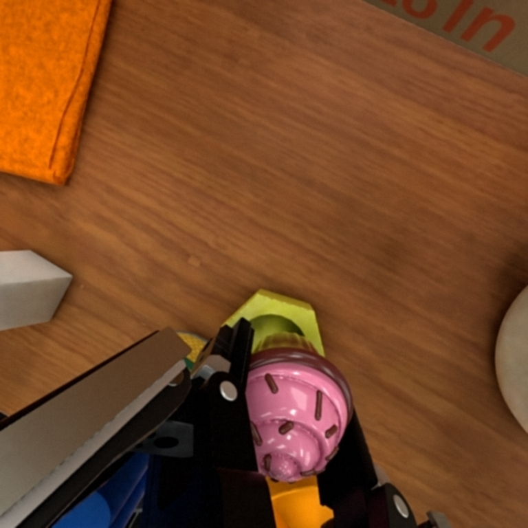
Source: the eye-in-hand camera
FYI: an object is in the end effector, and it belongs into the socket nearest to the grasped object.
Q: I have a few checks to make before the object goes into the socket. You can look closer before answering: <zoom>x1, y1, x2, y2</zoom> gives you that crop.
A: <zoom>130, 270, 380, 520</zoom>
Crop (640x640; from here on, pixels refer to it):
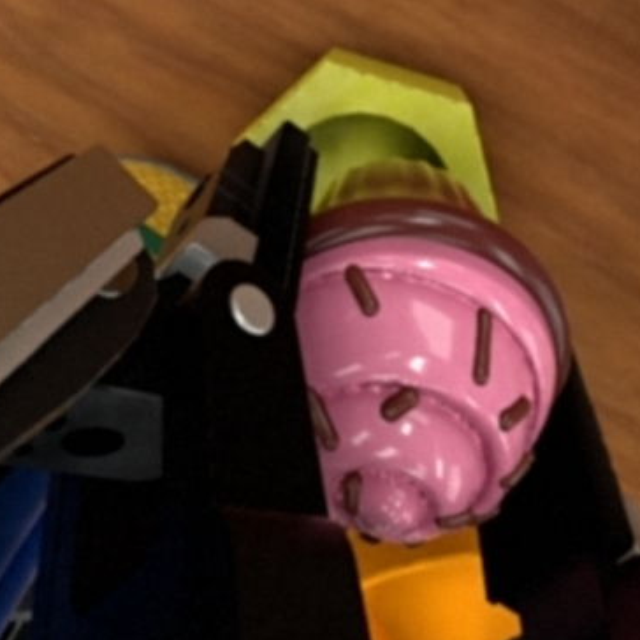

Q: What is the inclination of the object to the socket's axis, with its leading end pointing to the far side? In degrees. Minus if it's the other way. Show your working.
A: If it were straight, the object would be seen about 21° from end-on
It's seen about 39° from end-on
Its rear end leans 39 - 21 = 18° to the far side, so its leading end points to the near side
=> -18

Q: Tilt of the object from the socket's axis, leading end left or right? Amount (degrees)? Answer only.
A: Left, 1 degree

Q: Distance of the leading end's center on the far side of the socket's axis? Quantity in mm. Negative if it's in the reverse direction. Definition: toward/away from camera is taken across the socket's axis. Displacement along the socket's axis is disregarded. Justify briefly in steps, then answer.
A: Leading end at (395, 229), socket at (360, 207)
Gap along the axis ≈ 12.6 mm
Pushed straight in, it lands at (394, 206)
Its miss has a component of 3.5 px to the near side
Scale that way ≈ 4.74 px/mm
Offset = 3.5 / 4.74 = 0.7 mm
=> -0.7
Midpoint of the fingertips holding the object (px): (392, 251)
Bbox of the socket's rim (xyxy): [265, 113, 456, 301]
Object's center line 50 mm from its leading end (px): (401, 509)
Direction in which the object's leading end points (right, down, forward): [0.06, -0.33, 0.94]
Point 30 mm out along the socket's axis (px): (353, 272)
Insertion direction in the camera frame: [0.06, -0.02, 1.00]
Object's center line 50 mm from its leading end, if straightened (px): (402, 395)
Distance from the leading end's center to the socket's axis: 7.3 mm
